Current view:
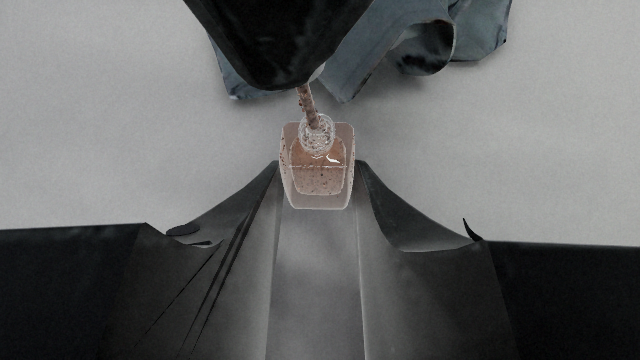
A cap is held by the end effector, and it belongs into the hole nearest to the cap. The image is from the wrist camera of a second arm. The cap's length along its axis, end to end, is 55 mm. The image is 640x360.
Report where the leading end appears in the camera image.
[313, 126]
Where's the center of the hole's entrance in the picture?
[316, 125]
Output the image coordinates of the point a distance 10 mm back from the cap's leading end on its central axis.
[307, 104]
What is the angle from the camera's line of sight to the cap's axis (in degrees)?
38
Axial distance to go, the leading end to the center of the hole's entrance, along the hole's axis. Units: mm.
3 mm
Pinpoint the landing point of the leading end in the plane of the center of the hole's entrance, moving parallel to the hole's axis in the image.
[314, 131]
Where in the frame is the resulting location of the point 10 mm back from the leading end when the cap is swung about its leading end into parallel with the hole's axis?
[313, 104]
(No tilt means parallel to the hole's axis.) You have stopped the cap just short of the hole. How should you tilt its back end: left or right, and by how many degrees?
Right, 10°
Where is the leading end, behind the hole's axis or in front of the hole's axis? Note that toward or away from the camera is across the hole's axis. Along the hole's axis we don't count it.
In front
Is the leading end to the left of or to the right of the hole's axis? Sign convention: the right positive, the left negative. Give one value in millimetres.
-1
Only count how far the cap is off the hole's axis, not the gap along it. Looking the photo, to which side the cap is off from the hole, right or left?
Left
